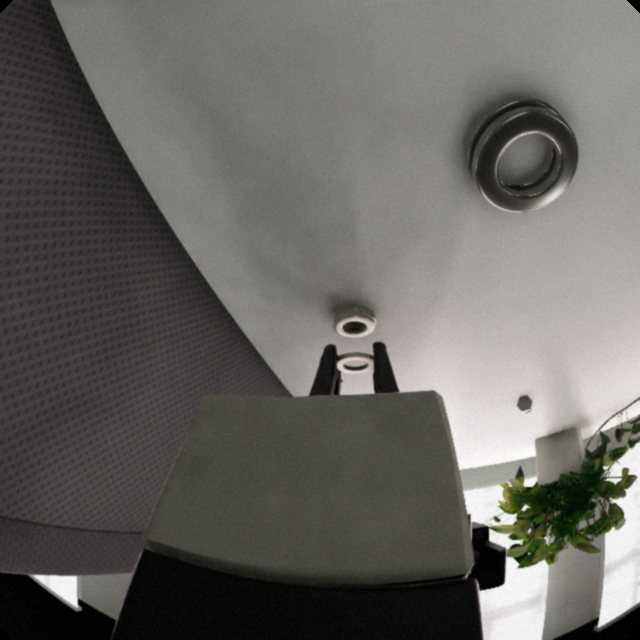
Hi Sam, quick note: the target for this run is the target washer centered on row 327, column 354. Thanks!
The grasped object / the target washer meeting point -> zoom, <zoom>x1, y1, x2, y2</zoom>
<zoom>300, 290, 400, 390</zoom>
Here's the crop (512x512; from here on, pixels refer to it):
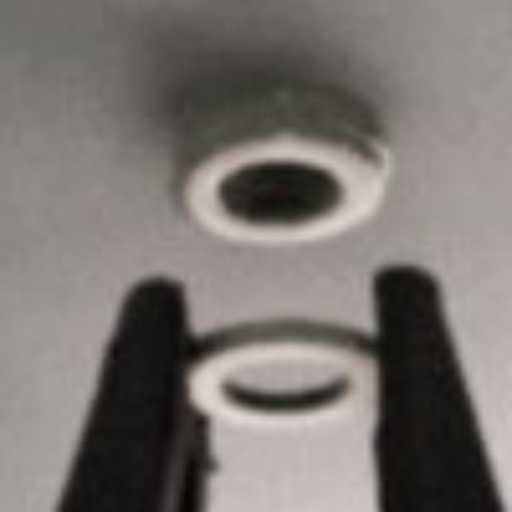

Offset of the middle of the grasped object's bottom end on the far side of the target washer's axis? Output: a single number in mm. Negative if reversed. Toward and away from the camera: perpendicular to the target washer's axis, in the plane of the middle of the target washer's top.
4.4

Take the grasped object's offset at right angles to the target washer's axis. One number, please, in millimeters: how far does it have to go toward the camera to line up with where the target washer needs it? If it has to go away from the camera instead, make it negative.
+4.4 mm

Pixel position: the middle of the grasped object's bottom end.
[283, 367]

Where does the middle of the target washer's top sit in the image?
[278, 194]

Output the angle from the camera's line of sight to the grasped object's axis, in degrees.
66

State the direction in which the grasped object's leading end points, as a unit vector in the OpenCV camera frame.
[0.04, -0.85, 0.53]

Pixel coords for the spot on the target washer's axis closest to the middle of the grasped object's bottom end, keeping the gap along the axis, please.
[283, 346]

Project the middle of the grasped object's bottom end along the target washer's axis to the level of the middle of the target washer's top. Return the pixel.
[279, 218]
